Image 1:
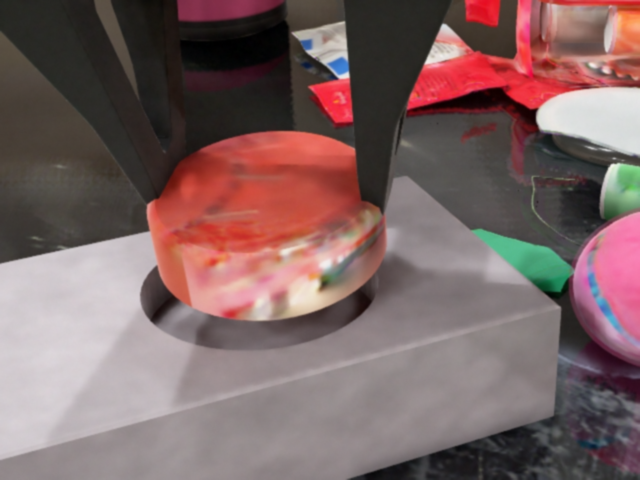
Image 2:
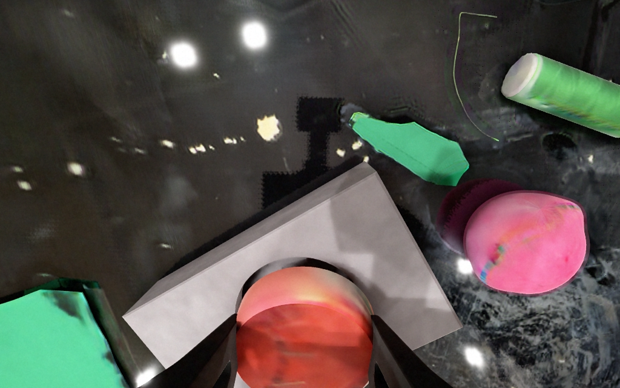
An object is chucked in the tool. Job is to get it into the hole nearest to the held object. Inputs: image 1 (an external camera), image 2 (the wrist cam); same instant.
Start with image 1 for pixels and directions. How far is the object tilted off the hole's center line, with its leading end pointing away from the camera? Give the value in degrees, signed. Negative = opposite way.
+7
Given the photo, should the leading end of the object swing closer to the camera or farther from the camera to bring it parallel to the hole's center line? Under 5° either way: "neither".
Closer
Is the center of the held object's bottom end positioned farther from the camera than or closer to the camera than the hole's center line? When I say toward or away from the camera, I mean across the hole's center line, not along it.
Farther
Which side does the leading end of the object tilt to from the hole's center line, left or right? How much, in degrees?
Right, 3°
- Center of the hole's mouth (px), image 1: (259, 283)
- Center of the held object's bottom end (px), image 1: (273, 252)
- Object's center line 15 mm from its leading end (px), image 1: (265, 198)
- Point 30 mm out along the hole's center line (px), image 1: (249, 164)
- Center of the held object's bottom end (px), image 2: (306, 319)
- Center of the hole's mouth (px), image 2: (300, 317)
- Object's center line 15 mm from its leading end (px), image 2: (303, 352)
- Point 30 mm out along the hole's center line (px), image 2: (294, 377)
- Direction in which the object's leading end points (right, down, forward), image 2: [0.05, -0.37, 0.93]
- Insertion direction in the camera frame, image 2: [0.03, -0.24, 0.97]
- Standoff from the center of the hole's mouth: 6.2 mm
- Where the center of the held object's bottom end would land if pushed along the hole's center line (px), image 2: (306, 309)
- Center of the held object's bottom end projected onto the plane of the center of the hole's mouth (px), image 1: (274, 276)
